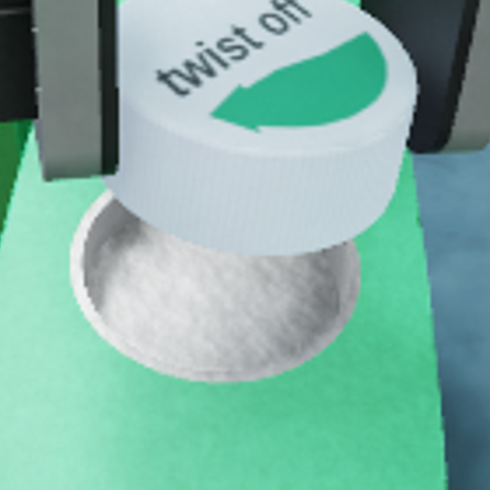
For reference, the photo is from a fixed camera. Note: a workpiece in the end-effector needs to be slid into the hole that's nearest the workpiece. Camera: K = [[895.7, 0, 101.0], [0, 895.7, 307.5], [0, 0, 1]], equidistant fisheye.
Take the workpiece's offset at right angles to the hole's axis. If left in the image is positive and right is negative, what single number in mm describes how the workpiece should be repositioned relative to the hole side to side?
+2.1 mm
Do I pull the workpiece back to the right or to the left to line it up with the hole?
left
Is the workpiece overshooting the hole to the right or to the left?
right
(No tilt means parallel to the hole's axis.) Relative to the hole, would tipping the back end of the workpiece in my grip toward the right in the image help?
No
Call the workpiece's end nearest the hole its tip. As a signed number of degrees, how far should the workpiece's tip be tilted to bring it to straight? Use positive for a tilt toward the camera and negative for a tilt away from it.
-4°
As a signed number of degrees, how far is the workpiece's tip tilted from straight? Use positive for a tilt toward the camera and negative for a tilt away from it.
+4°
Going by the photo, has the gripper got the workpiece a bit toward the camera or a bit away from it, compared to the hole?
A bit toward the camera, 3.0 mm.
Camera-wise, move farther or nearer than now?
Farther
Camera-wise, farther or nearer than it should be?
Nearer
